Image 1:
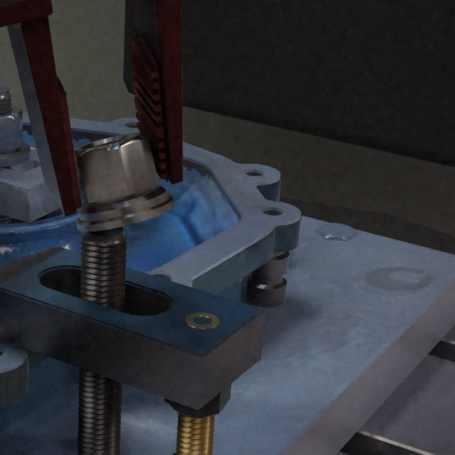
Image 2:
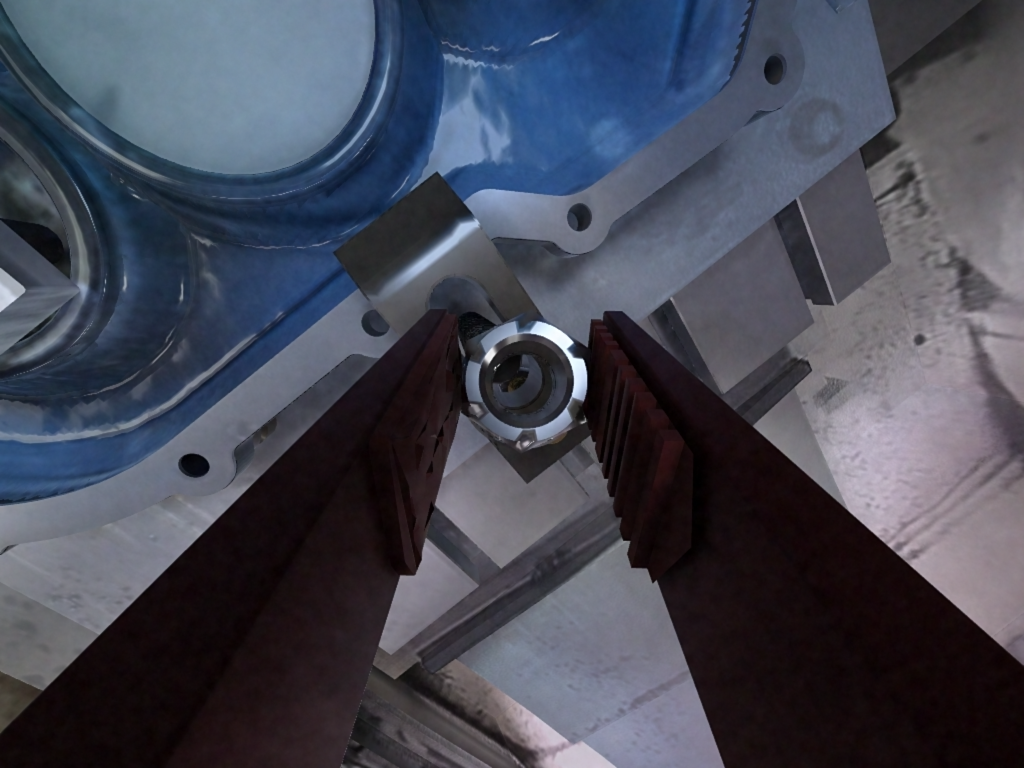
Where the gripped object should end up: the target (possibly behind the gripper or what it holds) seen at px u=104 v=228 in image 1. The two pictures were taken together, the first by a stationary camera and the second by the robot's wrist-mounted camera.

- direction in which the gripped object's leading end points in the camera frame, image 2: [0.00, 0.03, 1.00]
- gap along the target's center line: 5.6 mm
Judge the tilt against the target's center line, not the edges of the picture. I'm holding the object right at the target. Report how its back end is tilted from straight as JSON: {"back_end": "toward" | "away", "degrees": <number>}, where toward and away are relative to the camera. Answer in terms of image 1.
{"back_end": "away", "degrees": 12}
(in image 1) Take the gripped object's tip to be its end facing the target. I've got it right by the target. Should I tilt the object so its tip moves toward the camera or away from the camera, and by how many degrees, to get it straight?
Tip away from the camera, 12°
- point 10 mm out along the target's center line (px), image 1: (104, 199)
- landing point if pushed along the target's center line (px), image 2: (518, 378)
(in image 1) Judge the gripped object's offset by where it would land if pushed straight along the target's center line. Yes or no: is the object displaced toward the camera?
Yes
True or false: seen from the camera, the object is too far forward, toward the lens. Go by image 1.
True
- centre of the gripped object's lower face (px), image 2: (522, 384)
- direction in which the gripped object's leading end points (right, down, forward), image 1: [0.23, 0.95, 0.19]
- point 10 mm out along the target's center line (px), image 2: (503, 368)
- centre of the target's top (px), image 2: (497, 360)
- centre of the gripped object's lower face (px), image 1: (126, 216)
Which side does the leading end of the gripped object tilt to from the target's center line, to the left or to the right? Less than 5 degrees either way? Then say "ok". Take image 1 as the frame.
right
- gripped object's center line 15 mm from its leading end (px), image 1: (114, 171)
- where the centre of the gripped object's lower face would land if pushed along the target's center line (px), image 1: (125, 232)
